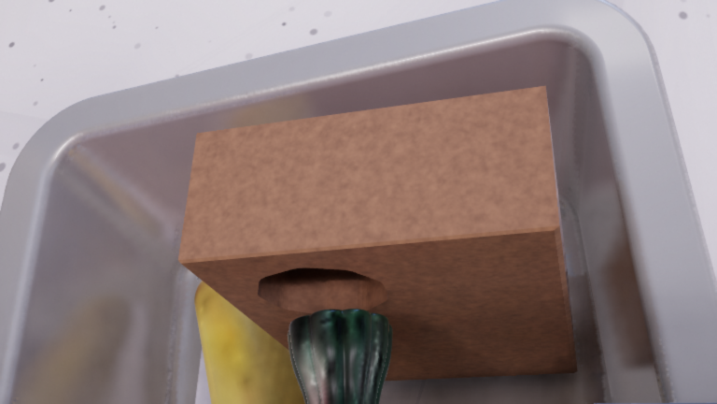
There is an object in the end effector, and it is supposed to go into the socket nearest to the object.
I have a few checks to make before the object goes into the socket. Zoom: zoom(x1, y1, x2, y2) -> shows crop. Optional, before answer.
zoom(170, 144, 430, 404)
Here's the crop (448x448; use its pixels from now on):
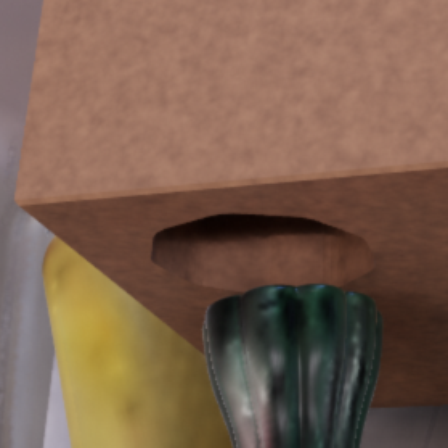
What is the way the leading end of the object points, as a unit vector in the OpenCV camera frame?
[0.02, -0.89, 0.46]
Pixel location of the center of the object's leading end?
(294, 307)
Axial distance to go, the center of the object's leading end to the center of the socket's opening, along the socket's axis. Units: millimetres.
5.7 mm
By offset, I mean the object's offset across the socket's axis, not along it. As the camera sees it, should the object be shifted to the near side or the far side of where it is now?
the near side
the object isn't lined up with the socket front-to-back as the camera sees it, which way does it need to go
forward, toward the camera
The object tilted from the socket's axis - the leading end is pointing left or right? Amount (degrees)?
1 degree left
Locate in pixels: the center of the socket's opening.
(262, 257)
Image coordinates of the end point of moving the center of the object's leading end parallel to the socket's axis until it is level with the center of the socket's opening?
(295, 265)
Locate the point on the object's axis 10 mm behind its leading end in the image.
(292, 384)
